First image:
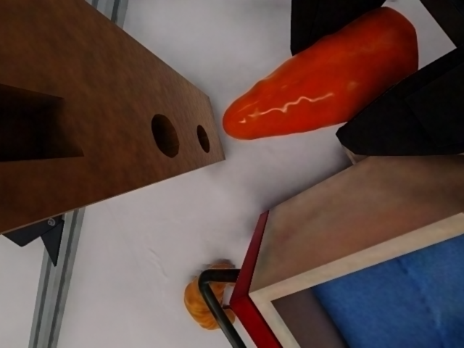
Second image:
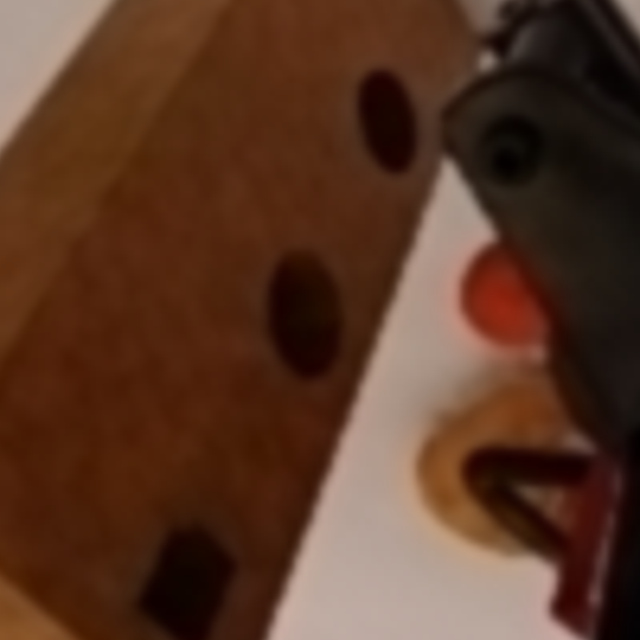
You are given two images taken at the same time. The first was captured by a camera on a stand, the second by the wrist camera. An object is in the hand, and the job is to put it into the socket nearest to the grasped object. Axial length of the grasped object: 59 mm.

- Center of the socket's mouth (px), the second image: (306, 314)
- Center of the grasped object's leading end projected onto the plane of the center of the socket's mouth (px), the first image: (169, 145)
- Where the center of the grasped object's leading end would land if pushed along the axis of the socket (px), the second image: (319, 332)
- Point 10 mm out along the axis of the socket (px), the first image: (187, 129)
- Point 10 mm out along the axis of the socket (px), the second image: (364, 304)
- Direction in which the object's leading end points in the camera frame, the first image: [-0.93, 0.35, 0.14]
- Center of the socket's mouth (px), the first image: (166, 135)
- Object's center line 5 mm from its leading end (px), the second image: (496, 299)
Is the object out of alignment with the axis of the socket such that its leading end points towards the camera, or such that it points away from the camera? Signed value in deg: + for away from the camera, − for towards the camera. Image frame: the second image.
0
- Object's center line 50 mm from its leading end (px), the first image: (355, 74)
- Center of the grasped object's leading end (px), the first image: (223, 128)
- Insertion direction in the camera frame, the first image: [-0.94, 0.23, 0.24]
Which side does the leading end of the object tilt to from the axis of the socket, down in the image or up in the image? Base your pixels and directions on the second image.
Down
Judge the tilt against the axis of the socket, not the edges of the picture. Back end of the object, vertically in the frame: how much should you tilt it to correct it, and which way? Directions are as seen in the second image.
9°, down
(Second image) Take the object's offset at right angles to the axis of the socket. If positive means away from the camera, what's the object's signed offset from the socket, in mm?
+2.8 mm
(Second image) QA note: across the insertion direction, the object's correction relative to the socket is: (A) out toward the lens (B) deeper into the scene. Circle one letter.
A
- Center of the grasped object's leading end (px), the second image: (466, 309)
